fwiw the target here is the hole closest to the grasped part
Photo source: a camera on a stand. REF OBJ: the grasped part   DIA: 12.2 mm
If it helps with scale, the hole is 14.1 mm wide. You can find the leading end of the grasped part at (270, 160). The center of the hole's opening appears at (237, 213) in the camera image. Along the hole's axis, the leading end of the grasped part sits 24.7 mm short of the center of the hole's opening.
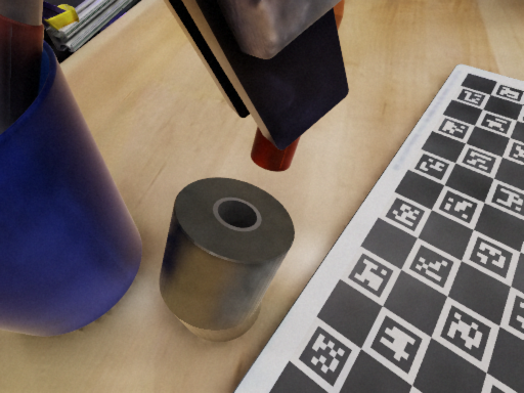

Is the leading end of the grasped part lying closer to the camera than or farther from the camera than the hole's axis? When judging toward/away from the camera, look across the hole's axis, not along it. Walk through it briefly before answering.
Leading end at (270, 160), hole at (237, 213)
Gap along the axis ≈ 24.7 mm
Pushed straight in, it lands at (245, 221)
Its miss has a component of 4.8 px closer to the camera
Scale that way ≈ 1.83 px/mm
Offset = 4.8 / 1.83 = 2.6 mm
Final answer: Closer
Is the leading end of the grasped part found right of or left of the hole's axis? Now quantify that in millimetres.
Right, 3.6 mm
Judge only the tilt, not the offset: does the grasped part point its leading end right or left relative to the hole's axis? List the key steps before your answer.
Leading end at (270, 160)
10 mm back along its center line: (279, 130)
If it were straight, that would be at (282, 130)
The difference has a component of 2.7 px left
At about 3.64 px/mm, that's 2.7 / 3.64 = 0.7 mm
Its back end leans asin(0.7 / 10) = 4° that way, so its leading end points right
Final answer: Right
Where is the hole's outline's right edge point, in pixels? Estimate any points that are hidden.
(256, 220)
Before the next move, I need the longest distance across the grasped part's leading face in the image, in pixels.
41 px
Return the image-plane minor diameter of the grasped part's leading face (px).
20 px
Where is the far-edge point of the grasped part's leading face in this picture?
(273, 152)
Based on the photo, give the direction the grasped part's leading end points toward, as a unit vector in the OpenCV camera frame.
[-0.24, 0.78, 0.58]
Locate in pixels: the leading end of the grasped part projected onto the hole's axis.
(260, 152)
